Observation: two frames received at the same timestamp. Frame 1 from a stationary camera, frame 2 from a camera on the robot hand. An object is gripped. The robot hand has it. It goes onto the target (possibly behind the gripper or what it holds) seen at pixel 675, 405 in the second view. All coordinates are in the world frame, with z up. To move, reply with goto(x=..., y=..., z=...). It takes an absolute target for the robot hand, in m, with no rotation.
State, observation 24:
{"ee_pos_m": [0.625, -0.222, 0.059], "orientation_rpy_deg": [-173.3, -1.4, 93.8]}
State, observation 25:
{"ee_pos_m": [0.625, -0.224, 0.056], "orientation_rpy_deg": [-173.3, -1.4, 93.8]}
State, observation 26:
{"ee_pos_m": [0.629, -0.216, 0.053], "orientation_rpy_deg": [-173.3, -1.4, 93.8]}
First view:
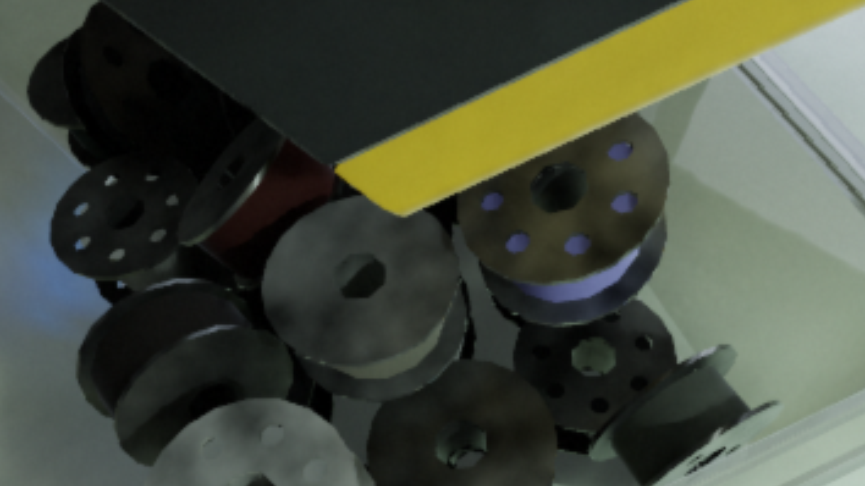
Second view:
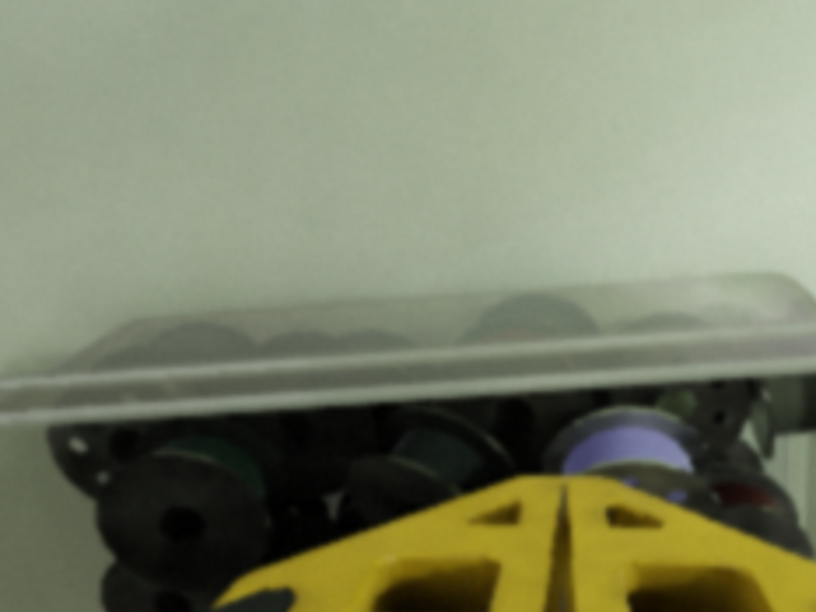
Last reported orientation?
[-173.3, -1.4, 93.8]
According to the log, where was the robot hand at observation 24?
[0.625, -0.222, 0.059]
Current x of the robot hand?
0.629 m
